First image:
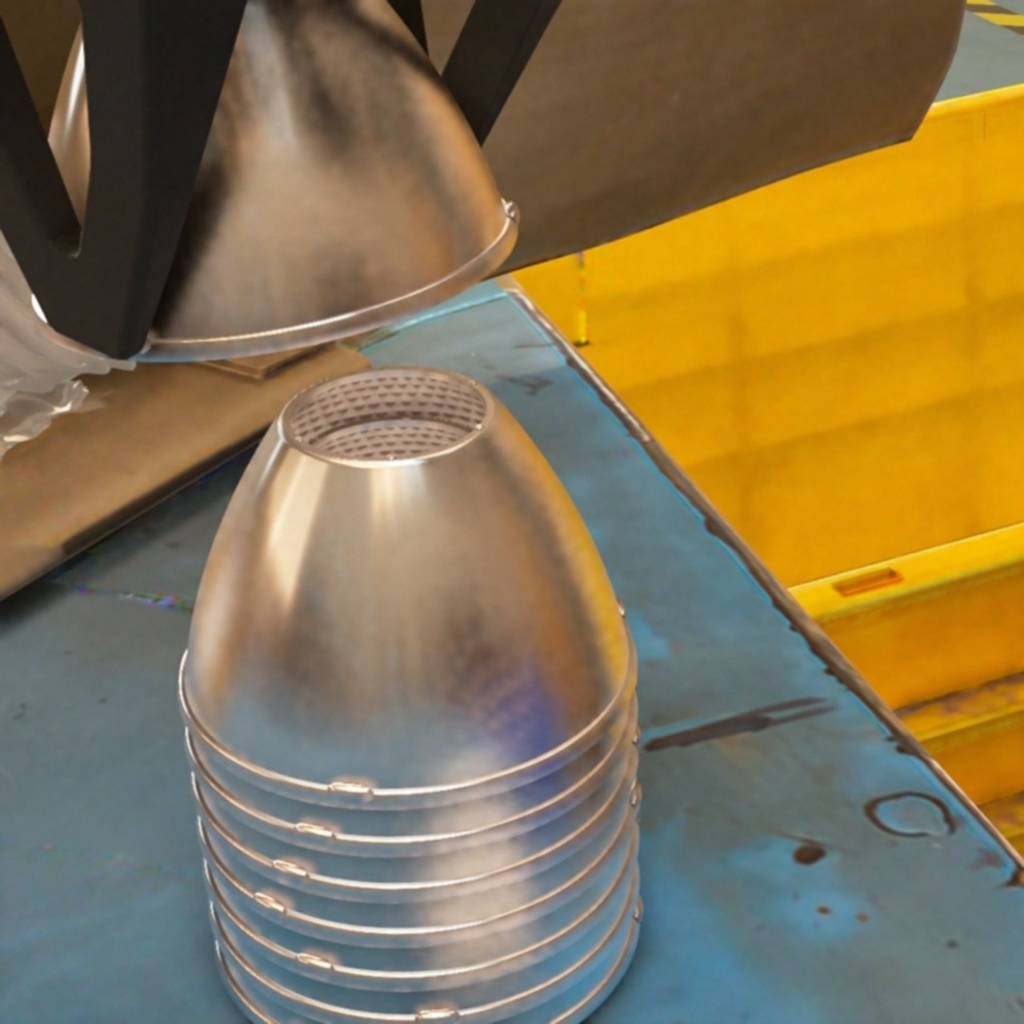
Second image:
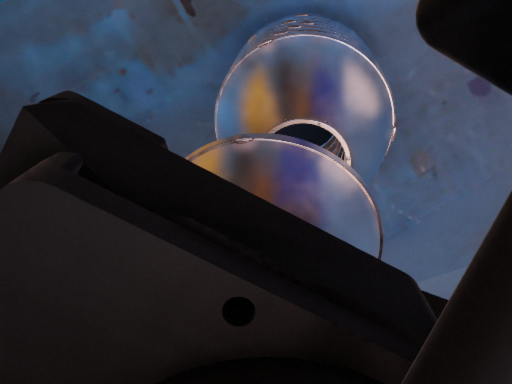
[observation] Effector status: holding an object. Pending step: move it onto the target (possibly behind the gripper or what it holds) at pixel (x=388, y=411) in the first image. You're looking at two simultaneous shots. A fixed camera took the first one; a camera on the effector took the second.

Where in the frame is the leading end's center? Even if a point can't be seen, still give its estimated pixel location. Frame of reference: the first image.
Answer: (276, 266)
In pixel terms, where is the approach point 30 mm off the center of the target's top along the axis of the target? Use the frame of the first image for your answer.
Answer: (373, 216)
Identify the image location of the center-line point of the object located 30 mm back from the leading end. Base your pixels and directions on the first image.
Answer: (236, 64)
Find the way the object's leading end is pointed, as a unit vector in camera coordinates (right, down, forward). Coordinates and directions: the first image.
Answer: [0.14, 0.89, 0.44]
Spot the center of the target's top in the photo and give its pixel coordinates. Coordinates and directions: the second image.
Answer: (302, 165)
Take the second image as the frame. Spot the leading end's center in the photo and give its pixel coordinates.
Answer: (266, 237)
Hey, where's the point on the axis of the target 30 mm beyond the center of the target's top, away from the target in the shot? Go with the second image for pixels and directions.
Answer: (301, 205)
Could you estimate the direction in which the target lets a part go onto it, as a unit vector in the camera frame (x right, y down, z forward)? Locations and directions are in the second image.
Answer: [0.08, -0.42, 0.91]
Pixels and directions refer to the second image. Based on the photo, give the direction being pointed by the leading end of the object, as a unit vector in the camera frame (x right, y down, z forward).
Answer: [0.12, -0.51, 0.85]
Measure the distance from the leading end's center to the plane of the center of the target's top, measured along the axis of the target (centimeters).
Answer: 1.8 cm
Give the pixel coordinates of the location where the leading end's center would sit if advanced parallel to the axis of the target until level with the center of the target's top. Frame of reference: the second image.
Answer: (270, 211)
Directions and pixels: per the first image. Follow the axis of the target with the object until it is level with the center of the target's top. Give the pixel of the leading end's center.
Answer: (288, 379)
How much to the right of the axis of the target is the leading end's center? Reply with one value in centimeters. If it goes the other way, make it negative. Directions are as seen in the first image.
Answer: -1.4
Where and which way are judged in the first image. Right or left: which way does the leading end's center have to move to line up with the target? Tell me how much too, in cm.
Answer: right, 1.4 cm
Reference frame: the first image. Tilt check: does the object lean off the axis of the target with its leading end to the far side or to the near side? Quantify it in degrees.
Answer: near side, 3.7°
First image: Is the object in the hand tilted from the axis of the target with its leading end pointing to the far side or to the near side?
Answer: near side
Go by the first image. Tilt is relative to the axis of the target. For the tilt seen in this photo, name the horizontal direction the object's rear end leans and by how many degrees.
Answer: Left, 5.3°
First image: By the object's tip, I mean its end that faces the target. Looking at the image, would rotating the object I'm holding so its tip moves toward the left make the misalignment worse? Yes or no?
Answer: No
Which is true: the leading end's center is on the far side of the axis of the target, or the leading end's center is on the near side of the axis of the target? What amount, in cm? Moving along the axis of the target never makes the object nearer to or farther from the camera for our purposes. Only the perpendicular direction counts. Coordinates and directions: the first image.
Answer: far side, 1.4 cm
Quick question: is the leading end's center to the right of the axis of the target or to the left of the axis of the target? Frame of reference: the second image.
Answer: left
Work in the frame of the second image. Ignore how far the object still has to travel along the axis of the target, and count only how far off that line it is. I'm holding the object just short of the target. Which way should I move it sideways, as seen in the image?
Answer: Right.
